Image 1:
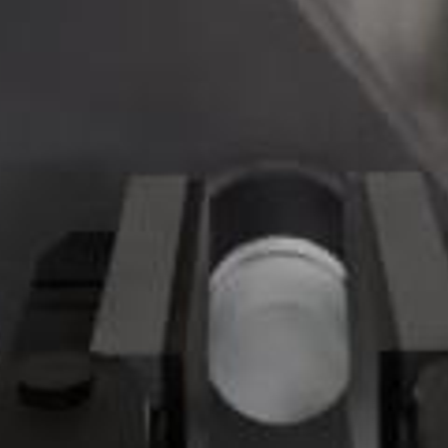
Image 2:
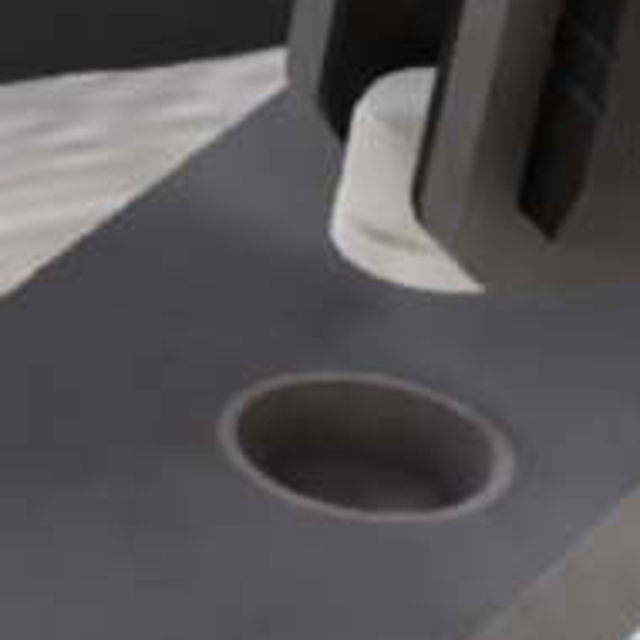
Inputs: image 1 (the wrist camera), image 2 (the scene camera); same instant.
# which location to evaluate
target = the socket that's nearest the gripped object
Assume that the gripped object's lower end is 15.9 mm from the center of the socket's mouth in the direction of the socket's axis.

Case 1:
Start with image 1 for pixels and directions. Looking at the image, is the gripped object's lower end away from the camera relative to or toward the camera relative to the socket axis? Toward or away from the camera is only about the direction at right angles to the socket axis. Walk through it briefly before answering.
Image 1: leading end at (280, 305), socket at (275, 254)
Image 2: leading end at (433, 242), socket at (365, 445)
Let g be the gap along the axis, d the offset away from image 1's camera, and s the offset to the right in image 1
s ≈ 0.4 mm
In image 1 it looks 4.6 mm out along the axis: 0.45 g + 0.89 d = 4.6
In image 2 it looks 14.4 mm out along the axis: 0.87 g - 0.25 d - 0.42 s = 14.4
Solving: g = 15.9 mm, d = -2.9 mm
Final answer: Toward
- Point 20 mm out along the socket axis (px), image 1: (275, 355)
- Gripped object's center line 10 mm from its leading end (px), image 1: (280, 362)
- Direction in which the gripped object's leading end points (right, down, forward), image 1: [0.02, -0.22, 0.97]
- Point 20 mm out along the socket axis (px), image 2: (402, 191)
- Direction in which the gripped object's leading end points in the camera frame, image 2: [-0.06, 0.89, 0.46]
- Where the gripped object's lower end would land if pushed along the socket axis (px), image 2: (403, 443)
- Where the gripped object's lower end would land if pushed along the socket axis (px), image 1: (279, 229)
